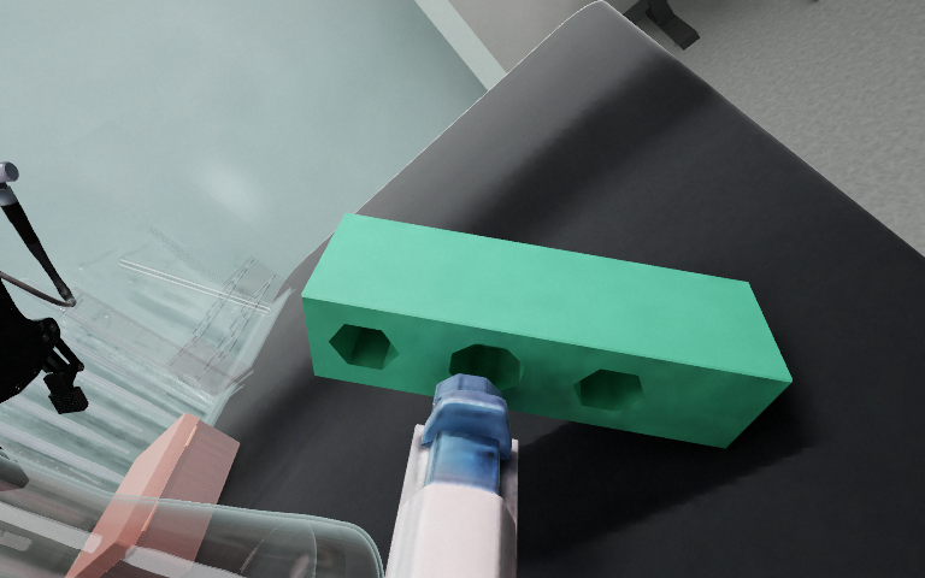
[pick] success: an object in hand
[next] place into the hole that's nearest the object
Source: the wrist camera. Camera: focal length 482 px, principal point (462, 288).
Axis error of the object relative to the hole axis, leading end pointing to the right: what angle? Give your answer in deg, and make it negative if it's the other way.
-2
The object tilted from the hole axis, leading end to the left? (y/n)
yes
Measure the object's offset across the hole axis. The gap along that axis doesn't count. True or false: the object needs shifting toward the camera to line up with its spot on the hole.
True
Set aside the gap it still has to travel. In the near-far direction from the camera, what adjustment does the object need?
Move it nearer the camera.
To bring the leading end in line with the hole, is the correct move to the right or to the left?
right
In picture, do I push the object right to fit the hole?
Yes
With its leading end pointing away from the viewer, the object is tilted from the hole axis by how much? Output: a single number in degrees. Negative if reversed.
7
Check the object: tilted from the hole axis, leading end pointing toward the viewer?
no
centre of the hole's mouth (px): (485, 369)
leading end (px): (468, 396)
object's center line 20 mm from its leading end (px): (461, 463)
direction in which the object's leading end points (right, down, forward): [0.09, -0.59, 0.80]
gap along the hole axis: 5 mm
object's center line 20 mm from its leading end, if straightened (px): (457, 468)
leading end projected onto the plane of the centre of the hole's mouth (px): (470, 382)
